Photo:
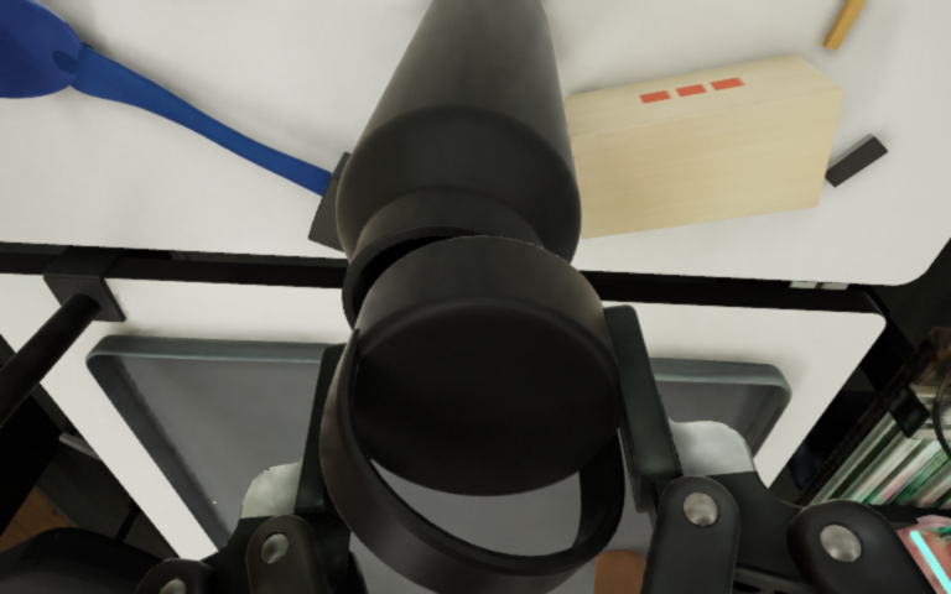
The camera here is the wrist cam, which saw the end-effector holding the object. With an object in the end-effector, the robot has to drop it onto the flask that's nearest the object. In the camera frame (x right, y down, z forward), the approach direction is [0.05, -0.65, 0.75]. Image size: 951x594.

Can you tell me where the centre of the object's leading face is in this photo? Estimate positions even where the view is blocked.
(482, 342)
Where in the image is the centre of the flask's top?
(445, 313)
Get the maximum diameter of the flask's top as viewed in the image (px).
209 px
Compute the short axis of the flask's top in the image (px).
152 px
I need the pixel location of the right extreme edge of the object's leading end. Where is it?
(604, 353)
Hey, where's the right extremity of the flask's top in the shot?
(549, 323)
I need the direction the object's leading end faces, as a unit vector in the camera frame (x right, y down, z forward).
[0.03, -0.60, 0.80]
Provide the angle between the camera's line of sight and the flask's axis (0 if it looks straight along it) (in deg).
43.2 degrees
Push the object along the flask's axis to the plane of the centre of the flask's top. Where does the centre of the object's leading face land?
(483, 322)
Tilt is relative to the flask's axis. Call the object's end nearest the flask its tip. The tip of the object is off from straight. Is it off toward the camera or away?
away
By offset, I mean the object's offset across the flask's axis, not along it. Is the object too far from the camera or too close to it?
Too far from the camera, by 2 mm.
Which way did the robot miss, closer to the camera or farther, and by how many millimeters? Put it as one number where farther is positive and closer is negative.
+2 mm
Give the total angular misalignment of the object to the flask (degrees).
4.5 degrees
